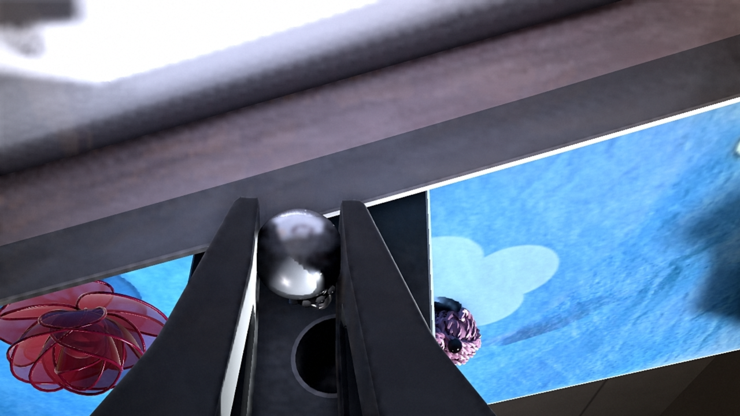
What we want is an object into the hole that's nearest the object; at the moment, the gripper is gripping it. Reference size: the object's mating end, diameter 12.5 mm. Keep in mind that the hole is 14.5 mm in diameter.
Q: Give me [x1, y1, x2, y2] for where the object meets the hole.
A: [200, 156, 460, 416]
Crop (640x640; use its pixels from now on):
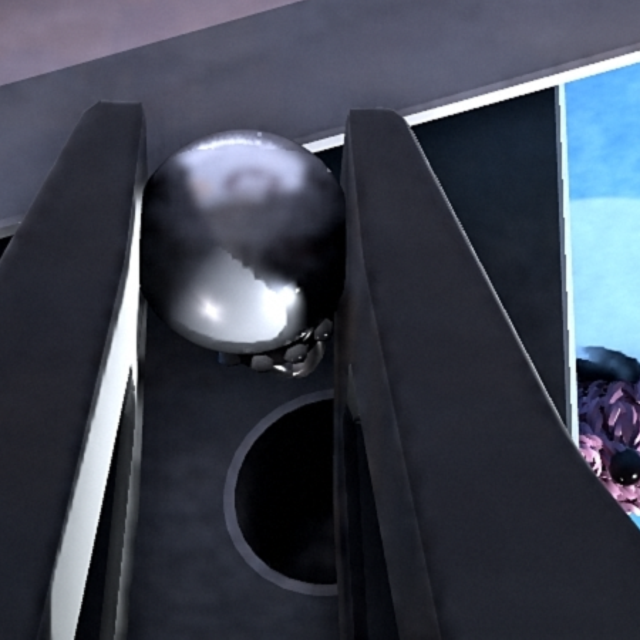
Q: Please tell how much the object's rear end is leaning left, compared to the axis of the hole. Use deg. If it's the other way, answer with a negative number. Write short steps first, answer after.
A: Leading end at (296, 373)
20 mm back along its center line: (228, 204)
If it were straight, that would be at (237, 205)
The difference has a component of 7.6 px left
At about 17.32 px/mm, that's 7.6 / 17.32 = 0.4 mm
Its rear end leans asin(0.4 / 20) = 1° that way, so its leading end points right
=> 1
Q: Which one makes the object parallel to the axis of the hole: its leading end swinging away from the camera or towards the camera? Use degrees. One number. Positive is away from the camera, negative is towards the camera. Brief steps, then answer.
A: If it were straight, the object would be seen about 31° from end-on
It's seen about 32° from end-on
Its rear end leans 32 - 31 = 1° away from the camera, so its leading end points towards the camera
=> 1
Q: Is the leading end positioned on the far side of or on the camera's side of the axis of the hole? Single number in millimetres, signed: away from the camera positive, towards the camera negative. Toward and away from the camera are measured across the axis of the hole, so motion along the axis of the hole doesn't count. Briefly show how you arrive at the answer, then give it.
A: Leading end at (296, 373), hole at (333, 488)
Gap along the axis ≈ 12.1 mm
Pushed straight in, it lands at (325, 454)
Its miss has a component of 34.2 px away from the camera
Scale that way ≈ 12.44 px/mm
Offset = 34.2 / 12.44 = 2.7 mm
=> 2.7
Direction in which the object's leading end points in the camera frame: [0.14, 0.60, 0.78]
